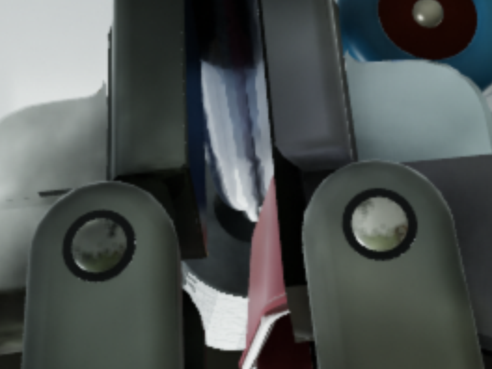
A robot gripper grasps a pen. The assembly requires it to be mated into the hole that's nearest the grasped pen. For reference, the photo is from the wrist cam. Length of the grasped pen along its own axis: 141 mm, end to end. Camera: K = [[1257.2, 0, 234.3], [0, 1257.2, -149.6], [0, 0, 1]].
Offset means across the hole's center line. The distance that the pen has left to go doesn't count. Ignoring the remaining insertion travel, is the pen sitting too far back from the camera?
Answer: No.
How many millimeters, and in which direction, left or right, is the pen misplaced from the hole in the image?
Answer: 0.9 mm, right
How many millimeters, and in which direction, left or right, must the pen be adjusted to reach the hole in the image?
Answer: 0.9 mm, left
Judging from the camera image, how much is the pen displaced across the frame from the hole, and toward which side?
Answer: 0.9 mm toward the right
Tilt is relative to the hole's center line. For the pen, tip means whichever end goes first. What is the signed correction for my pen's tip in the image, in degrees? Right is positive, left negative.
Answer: -9°
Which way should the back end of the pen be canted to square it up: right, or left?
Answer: It should be canted right.
